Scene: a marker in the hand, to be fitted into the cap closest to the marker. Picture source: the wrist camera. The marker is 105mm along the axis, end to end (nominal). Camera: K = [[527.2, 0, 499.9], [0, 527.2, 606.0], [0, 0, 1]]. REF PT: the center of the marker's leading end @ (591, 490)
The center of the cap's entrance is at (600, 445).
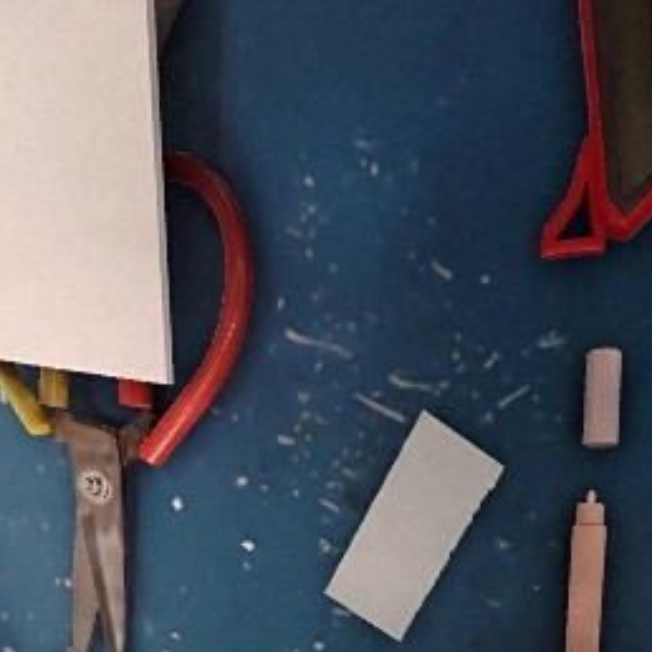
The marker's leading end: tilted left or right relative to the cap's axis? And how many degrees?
Right, 1 degree

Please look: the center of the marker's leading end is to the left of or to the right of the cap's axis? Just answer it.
Left

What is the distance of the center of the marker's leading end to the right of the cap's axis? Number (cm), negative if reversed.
-0.22

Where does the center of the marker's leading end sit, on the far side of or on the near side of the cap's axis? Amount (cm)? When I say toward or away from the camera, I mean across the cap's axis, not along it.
Can't tell exactly from this view: somewhere between 1.80 cm to the near side and 0.50 cm to the far side. A closer look or another angle would help.

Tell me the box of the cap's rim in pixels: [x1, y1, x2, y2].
[585, 442, 614, 447]

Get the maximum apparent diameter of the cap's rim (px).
29 px

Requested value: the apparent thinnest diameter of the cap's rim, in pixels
5 px

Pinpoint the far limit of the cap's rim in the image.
(599, 447)

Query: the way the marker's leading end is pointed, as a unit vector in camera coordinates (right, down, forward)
[0.05, -1.00, -0.04]

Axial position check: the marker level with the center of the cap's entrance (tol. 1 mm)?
No

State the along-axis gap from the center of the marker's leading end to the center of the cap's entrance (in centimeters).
1.48 cm

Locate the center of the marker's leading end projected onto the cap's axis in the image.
(598, 490)

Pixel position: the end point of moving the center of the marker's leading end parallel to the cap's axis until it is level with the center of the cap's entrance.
(593, 446)
